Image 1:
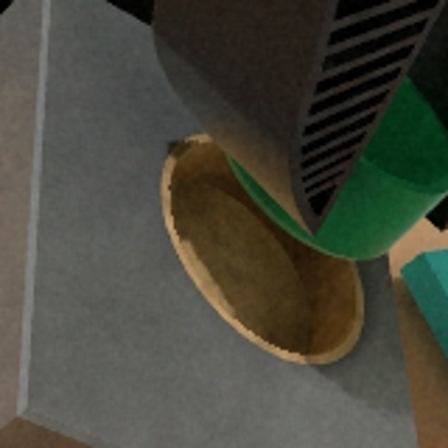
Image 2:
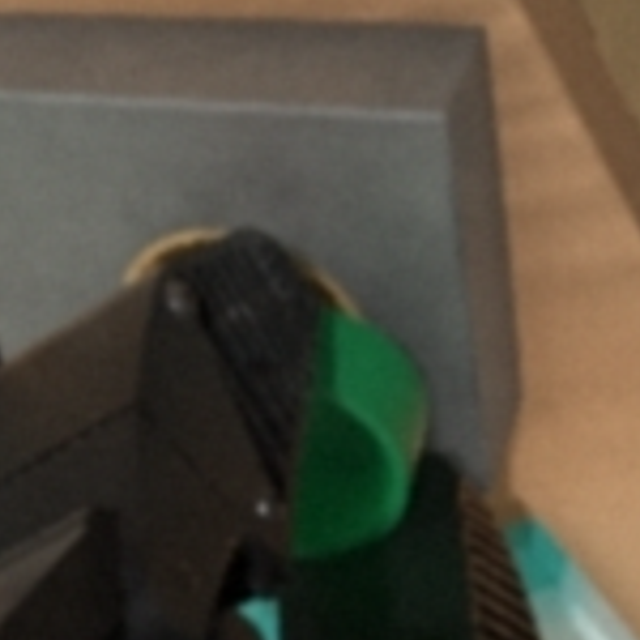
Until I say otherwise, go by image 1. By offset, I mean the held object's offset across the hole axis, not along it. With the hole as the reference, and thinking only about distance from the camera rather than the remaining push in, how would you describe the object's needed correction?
Closer to the camera

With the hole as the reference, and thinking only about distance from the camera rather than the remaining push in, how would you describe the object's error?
Further from the camera than the target

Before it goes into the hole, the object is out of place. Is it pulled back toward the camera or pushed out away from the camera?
Pushed out

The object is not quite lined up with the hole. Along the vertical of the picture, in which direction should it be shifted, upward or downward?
Downward

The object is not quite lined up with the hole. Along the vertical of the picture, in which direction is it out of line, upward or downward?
Upward

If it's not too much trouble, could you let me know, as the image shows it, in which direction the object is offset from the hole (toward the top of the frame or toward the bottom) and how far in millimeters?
Toward the top of the frame, 3.9 mm

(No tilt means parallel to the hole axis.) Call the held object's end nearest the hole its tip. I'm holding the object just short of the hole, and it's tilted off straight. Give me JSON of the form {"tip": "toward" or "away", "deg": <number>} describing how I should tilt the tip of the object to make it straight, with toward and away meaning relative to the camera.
{"tip": "away", "deg": 3}

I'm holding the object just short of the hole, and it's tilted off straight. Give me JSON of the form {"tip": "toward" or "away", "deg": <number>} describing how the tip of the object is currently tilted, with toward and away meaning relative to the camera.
{"tip": "toward", "deg": 3}

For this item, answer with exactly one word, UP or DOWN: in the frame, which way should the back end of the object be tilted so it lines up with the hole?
DOWN

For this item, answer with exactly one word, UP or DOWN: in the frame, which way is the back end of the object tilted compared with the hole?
UP
